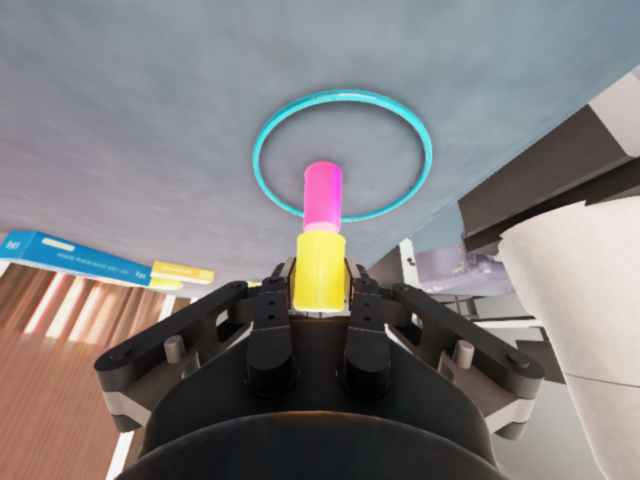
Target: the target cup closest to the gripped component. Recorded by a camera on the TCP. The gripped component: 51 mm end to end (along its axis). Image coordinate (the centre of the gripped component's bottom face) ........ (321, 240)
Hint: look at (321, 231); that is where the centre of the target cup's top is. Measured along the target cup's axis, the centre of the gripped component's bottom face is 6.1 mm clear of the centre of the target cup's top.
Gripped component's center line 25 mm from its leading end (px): (319, 272)
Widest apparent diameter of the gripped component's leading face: 48 px
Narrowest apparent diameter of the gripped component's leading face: 19 px
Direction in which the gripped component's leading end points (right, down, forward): [0.04, -0.92, 0.39]
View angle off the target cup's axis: 64°
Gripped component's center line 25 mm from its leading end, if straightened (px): (320, 272)
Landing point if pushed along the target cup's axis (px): (321, 233)

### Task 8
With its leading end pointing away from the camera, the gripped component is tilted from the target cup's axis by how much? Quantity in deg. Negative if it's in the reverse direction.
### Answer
-1

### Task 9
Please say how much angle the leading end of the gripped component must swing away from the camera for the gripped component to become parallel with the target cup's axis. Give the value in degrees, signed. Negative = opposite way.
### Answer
+1

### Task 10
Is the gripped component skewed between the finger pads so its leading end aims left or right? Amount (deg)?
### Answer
1° right

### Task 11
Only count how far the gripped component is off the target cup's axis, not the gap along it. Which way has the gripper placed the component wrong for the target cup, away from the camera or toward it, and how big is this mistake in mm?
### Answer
Away from the camera, 5 mm.

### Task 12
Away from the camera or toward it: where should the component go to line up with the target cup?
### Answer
Toward it

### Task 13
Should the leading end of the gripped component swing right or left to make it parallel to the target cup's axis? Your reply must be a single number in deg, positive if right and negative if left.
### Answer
0
